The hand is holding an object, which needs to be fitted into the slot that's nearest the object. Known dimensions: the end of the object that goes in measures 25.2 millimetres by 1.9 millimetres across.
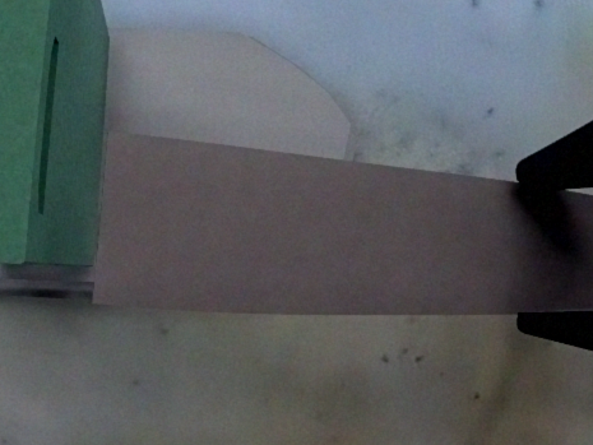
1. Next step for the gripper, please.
Swing the object's back end 3 degrees up in the image and 8 degrees towards the camera, pivoting on its leading end. Move the object 13.6 mm up in the image and 3.4 mm away from the camera. Then guide it straight in.
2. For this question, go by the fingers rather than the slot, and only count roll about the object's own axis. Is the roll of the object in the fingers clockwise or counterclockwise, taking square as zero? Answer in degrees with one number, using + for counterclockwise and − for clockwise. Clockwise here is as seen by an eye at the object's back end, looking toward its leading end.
1
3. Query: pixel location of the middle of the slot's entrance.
(47, 121)
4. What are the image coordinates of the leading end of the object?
(100, 215)
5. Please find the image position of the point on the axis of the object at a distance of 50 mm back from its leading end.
(402, 240)
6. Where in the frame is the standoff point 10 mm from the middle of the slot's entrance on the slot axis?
(113, 123)
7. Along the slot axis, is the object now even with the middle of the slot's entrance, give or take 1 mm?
no
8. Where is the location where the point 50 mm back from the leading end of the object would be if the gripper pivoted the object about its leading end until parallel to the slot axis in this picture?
(425, 231)
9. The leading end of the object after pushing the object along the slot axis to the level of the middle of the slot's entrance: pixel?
(38, 211)
